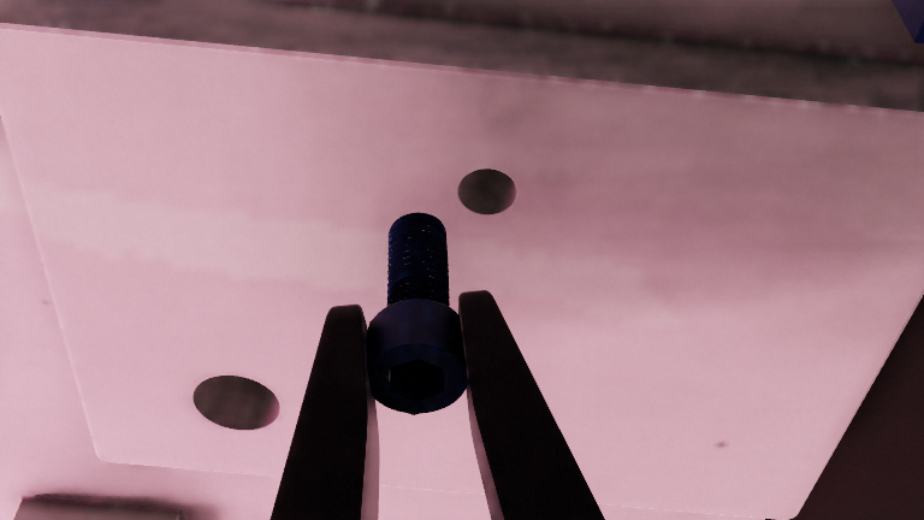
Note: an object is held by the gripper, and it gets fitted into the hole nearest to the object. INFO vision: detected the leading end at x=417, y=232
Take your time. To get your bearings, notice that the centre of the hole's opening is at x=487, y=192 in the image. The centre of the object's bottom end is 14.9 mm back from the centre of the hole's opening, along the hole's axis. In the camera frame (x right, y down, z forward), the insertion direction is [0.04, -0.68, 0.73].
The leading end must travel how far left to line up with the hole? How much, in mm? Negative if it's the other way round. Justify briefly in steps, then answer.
Leading end at x=417, y=232, hole at x=487, y=192
Gap along the axis ≈ 14.9 mm
Pushed straight in, it lands at x=424, y=168
Its miss has a component of 64.3 px left
Scale that way ≈ 6.44 px/mm
Offset = 64.3 / 6.44 = 10.0 mm
So: -10.0
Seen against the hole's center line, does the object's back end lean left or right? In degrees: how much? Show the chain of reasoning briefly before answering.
Leading end at x=417, y=232
20 mm back along its center line: x=417, y=330
If it were straight, that would be at x=405, y=335
The difference has a component of 12.0 px right
At about 7.8 px/mm, that's 12.0 / 7.8 = 1.5 mm
Its back end leans asin(1.5 / 20) = 4° that way, so its leading end points left
So: Right, 4°
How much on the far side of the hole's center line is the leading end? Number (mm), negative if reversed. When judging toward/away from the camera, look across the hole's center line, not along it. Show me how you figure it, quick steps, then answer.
Leading end at x=417, y=232, hole at x=487, y=192
Gap along the axis ≈ 14.9 mm
Pushed straight in, it lands at x=424, y=168
Its miss has a component of 19.5 px toward the camera
Scale that way ≈ 5.04 px/mm
Offset = 19.5 / 5.04 = 3.9 mm
So: -3.9
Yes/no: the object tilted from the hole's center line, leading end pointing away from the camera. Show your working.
If it were straight, the object would be seen about 42° from end-on
It's seen about 39° from end-on
Its back end leans 42 - 39 = 3° toward the camera, so its leading end points away from the camera
So: Yes
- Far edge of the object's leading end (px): x=416, y=254
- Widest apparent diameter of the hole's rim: 57 px
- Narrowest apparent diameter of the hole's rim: 44 px
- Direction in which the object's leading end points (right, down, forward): [-0.04, -0.65, 0.76]
